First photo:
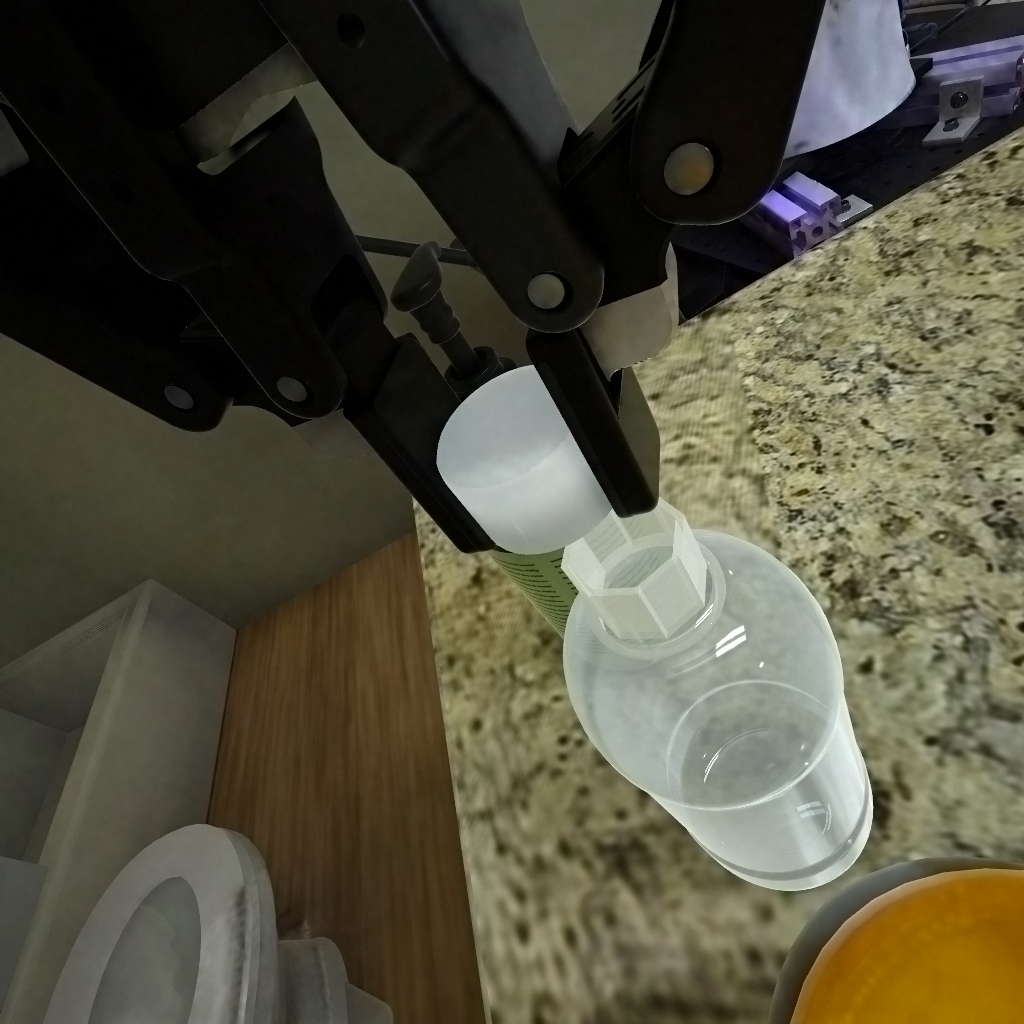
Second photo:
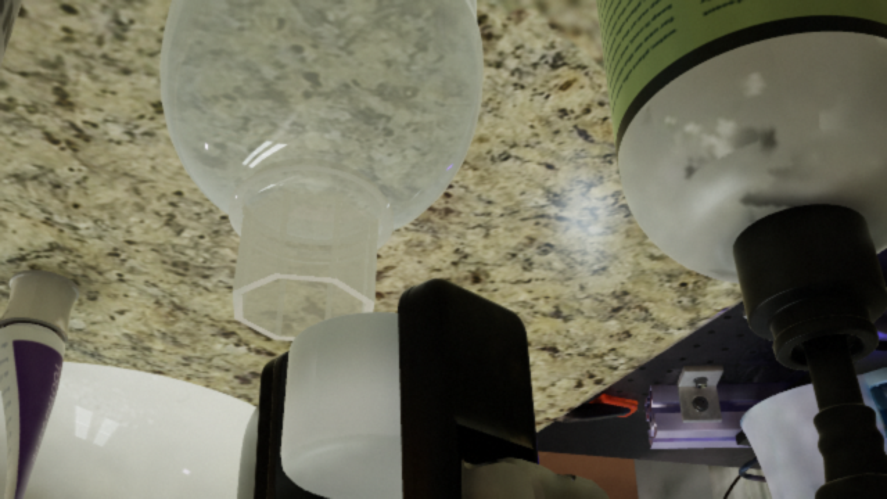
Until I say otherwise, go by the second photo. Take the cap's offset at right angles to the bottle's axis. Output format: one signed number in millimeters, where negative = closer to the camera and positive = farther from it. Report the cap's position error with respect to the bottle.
-2

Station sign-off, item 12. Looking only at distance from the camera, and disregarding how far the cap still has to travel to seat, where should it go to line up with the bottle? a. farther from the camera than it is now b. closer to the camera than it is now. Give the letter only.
a

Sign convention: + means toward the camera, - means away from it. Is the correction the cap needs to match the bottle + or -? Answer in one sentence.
The correction is -.

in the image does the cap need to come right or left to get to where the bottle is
left

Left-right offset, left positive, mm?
-13 mm
